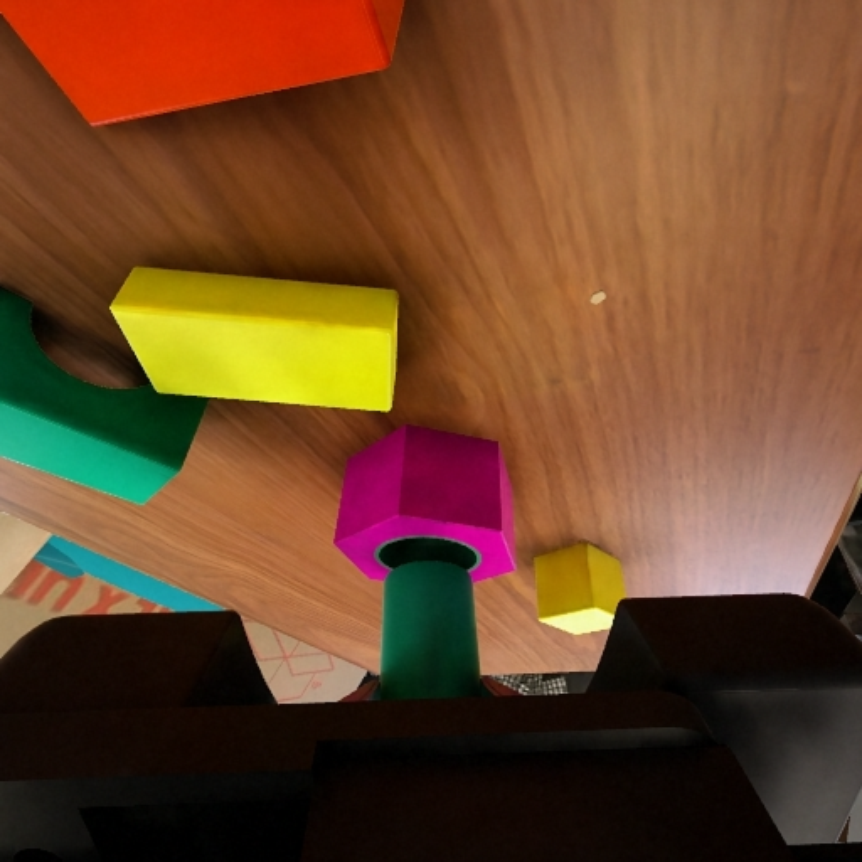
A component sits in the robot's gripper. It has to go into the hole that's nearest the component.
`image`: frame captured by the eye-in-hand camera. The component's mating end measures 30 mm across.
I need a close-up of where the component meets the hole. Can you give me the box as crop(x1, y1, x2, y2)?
crop(280, 500, 500, 720)
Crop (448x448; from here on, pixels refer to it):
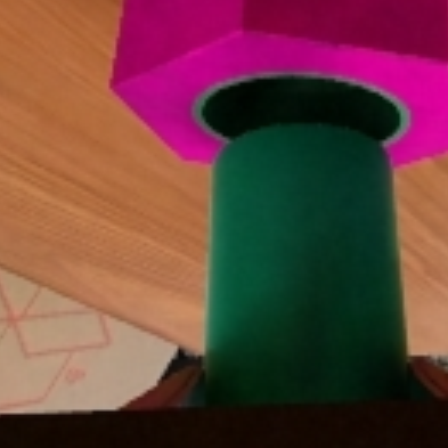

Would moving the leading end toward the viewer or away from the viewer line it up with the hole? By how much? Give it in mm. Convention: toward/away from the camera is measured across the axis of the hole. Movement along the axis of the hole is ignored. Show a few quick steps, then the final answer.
Leading end at (302, 164), hole at (301, 118)
Gap along the axis ≈ 4.2 mm
Pushed straight in, it lands at (303, 139)
Its miss has a component of 20.8 px away from the viewer
Scale that way ≈ 2.29 px/mm
Offset = 20.8 / 2.29 = 9.1 mm
=> 9.1 mm toward

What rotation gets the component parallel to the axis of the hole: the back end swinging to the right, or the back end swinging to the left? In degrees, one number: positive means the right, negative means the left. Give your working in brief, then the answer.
Leading end at (302, 164)
30 mm back along its center line: (305, 356)
If it were straight, that would be at (292, 361)
The difference has a component of 12.2 px to the right
At about 6.78 px/mm, that's 12.2 / 6.78 = 1.8 mm
Its back end leans asin(1.8 / 30) = 3° that way, so its leading end points to the left
=> -3

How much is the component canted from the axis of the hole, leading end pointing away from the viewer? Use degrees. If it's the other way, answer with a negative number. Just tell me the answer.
6

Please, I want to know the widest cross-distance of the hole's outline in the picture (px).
199

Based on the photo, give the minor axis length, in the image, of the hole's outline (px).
77

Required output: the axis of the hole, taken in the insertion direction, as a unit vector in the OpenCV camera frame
[0.04, -0.81, 0.59]

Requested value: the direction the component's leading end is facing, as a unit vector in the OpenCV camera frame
[-0.02, -0.74, 0.67]

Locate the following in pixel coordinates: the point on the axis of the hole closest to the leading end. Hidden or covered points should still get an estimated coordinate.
(300, 143)

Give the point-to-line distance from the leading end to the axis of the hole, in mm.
9.1
